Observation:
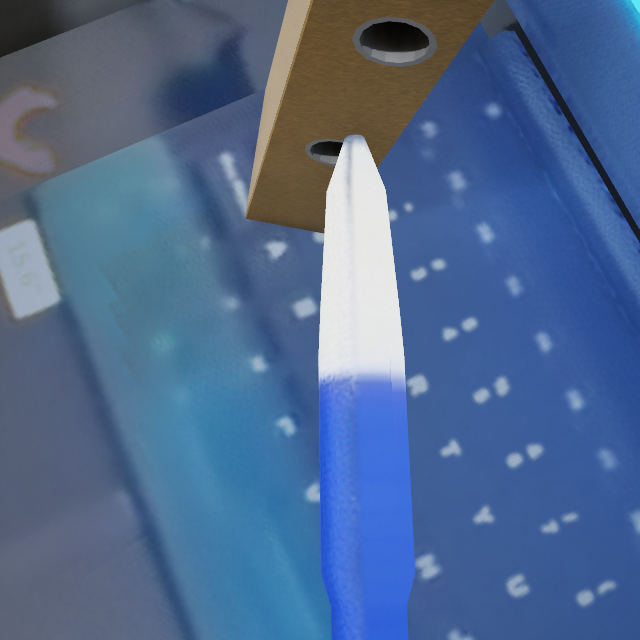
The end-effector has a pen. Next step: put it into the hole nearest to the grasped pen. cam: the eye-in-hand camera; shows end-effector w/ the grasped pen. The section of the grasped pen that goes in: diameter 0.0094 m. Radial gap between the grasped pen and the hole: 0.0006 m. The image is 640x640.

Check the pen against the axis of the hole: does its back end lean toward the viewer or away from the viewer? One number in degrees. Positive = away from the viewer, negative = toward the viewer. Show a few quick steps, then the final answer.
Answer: If it were straight, the pen would be seen about 64° from end-on
It's seen about 63° from end-on
Its back end leans 64 - 63 = 1° toward the viewer, so its leading end points away from the viewer
Answer: -1

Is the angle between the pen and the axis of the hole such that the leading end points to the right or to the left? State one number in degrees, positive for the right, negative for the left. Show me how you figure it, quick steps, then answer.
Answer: Leading end at (354, 139)
50 mm back along its center line: (365, 492)
If it were straight, that would be at (309, 488)
The difference has a component of 56.1 px to the right
At about 7.66 px/mm, that's 56.1 / 7.66 = 7.3 mm
Its back end leans asin(7.3 / 50) = 8° that way, so its leading end points to the left
Answer: -8

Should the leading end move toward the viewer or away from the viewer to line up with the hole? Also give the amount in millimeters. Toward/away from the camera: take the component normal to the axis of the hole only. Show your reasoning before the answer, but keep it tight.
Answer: Leading end at (354, 139), hole at (394, 43)
Gap along the axis ≈ 16.0 mm
Pushed straight in, it lands at (367, 41)
Its miss has a component of 1.3 px away from the viewer
Scale that way ≈ 3.9 px/mm
Offset = 1.3 / 3.9 = 0.3 mm
Answer: Toward, 0.3 mm

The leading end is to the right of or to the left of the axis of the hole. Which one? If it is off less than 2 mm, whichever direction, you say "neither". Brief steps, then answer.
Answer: Leading end at (354, 139), hole at (394, 43)
Gap along the axis ≈ 16.0 mm
Pushed straight in, it lands at (367, 41)
Its miss has a component of 27.1 px to the left
Scale that way ≈ 6.69 px/mm
Offset = 27.1 / 6.69 = 4.1 mm
Answer: Left

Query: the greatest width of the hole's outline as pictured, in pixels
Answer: 71 px

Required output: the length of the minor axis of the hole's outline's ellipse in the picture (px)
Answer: 41 px

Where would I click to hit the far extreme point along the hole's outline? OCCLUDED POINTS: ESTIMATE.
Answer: (391, 62)

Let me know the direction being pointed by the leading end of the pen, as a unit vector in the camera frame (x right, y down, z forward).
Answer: [-0.02, -0.97, 0.23]
